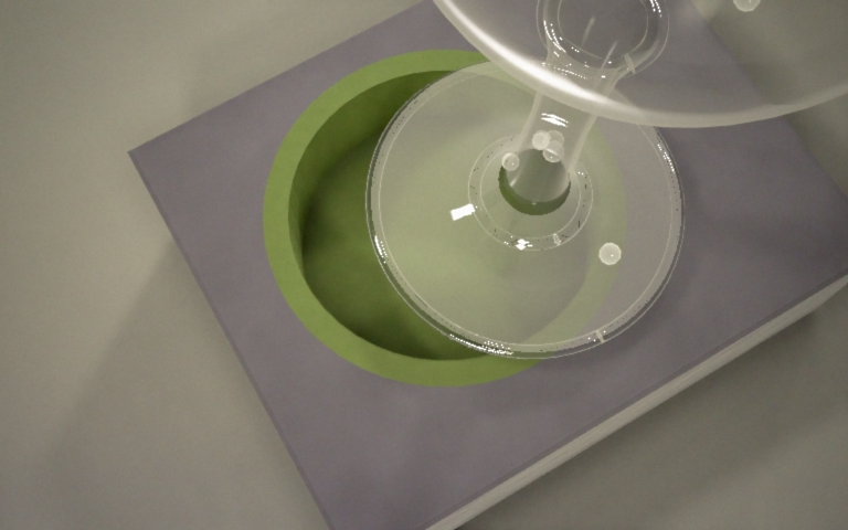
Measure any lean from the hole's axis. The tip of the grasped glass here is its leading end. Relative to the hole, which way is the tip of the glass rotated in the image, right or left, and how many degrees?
Left, 3 degrees

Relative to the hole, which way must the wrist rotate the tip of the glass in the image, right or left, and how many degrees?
Right, 3 degrees

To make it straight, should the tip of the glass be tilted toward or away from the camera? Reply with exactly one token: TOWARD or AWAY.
TOWARD

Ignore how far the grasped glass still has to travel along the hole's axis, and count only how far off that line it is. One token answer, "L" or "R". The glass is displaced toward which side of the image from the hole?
R
